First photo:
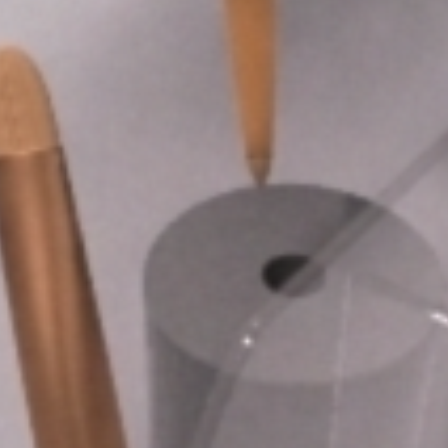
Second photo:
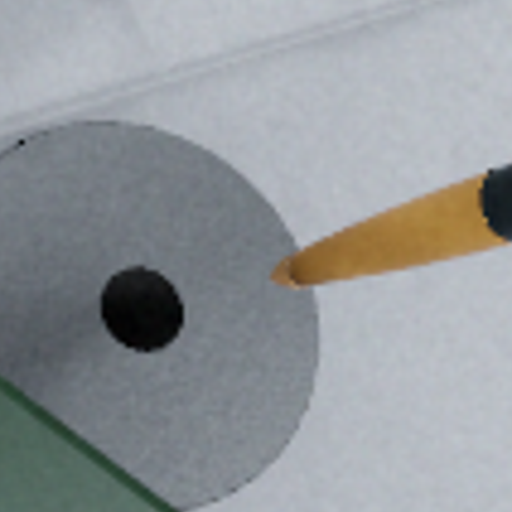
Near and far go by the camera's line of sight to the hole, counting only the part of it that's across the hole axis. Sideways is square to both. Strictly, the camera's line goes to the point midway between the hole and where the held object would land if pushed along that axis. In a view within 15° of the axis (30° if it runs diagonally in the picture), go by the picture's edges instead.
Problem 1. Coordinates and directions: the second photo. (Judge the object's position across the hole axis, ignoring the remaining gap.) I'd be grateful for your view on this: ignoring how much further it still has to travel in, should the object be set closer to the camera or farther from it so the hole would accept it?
closer
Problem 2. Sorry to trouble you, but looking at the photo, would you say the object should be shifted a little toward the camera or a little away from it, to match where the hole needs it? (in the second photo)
toward
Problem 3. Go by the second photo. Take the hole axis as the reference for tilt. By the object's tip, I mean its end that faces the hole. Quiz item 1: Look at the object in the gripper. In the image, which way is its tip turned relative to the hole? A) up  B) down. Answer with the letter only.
A
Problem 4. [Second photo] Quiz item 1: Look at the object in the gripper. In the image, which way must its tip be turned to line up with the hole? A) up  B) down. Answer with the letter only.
B
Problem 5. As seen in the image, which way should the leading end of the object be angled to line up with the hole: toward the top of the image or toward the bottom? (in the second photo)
bottom
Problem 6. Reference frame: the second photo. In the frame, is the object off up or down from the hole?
down
